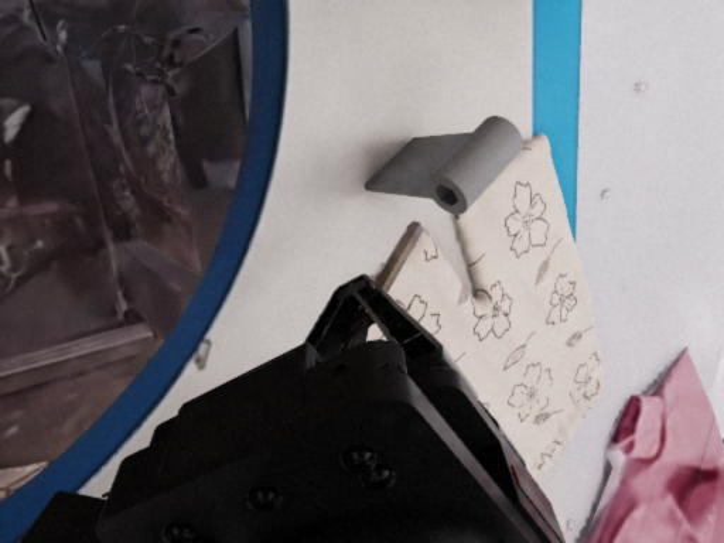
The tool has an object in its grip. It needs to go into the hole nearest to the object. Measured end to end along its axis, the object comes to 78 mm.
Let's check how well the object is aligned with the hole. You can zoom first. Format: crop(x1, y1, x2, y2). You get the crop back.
crop(360, 140, 510, 290)
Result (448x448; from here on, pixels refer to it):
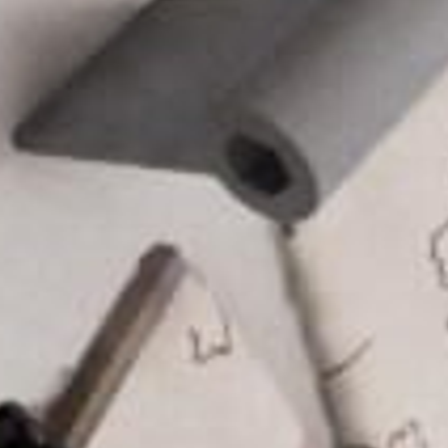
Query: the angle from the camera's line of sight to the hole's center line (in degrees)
58 degrees
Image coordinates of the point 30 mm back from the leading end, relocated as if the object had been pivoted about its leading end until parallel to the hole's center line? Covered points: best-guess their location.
(22, 408)
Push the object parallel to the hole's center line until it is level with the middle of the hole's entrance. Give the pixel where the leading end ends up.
(259, 159)
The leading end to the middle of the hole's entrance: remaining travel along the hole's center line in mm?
20.5 mm
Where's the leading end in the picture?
(168, 256)
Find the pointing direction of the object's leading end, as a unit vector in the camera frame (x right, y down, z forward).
[0.45, -0.73, 0.52]
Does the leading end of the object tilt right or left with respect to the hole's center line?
Left
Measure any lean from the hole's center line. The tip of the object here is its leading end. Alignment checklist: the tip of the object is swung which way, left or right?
left
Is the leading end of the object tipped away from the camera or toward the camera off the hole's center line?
Away
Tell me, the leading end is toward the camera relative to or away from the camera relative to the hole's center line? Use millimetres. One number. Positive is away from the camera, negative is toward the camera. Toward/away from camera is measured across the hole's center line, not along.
-1.7
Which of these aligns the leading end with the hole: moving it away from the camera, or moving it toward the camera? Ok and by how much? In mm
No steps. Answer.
Away, 1.7 mm
